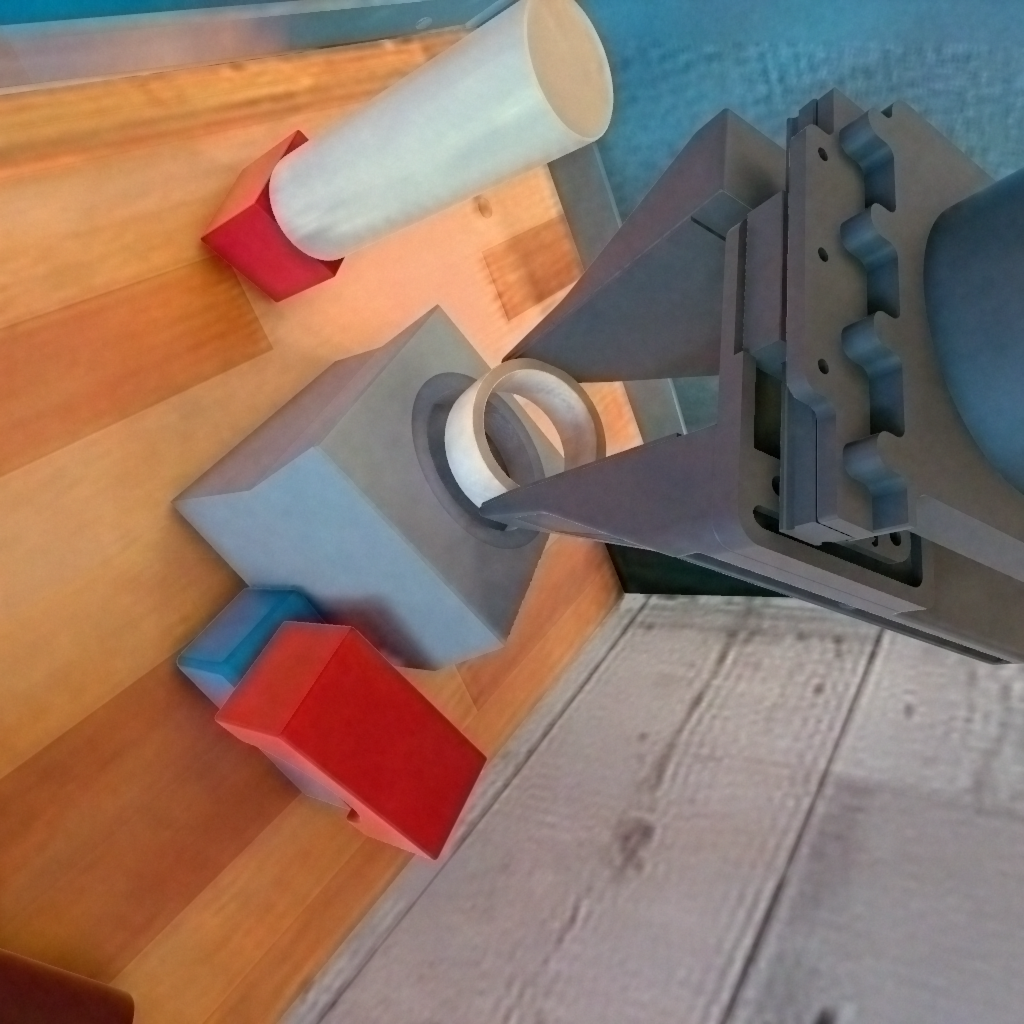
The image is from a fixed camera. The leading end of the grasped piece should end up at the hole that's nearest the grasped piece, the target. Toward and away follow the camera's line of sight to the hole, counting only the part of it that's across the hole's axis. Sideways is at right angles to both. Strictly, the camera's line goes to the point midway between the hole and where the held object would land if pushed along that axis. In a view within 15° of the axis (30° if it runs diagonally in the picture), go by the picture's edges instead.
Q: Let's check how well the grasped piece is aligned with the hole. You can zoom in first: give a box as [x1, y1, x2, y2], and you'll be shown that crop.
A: [360, 350, 620, 610]
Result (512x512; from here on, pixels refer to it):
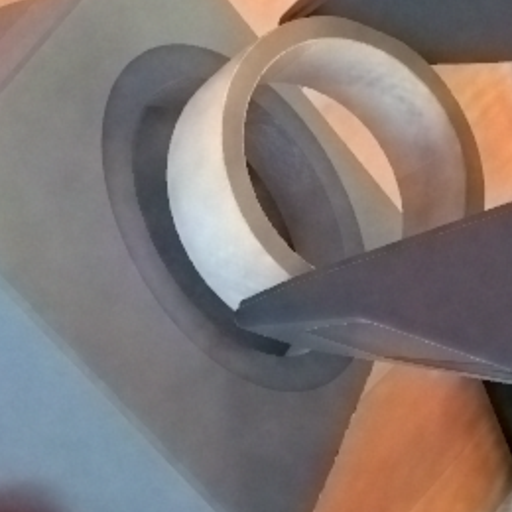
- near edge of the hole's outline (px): [161, 260]
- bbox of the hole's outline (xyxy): [132, 77, 345, 356]
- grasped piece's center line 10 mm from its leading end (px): [338, 174]
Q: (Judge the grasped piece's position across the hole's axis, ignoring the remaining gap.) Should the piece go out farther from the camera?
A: Yes
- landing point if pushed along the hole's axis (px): [249, 226]
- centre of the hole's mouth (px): [246, 214]
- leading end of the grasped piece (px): [299, 198]
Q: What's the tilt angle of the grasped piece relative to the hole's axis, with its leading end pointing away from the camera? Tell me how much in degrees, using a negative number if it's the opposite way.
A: +20
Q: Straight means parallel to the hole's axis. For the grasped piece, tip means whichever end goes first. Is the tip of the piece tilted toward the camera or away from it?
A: away
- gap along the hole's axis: 9.5 mm
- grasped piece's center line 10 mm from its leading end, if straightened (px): [355, 167]
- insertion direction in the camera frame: [-0.73, 0.36, 0.59]
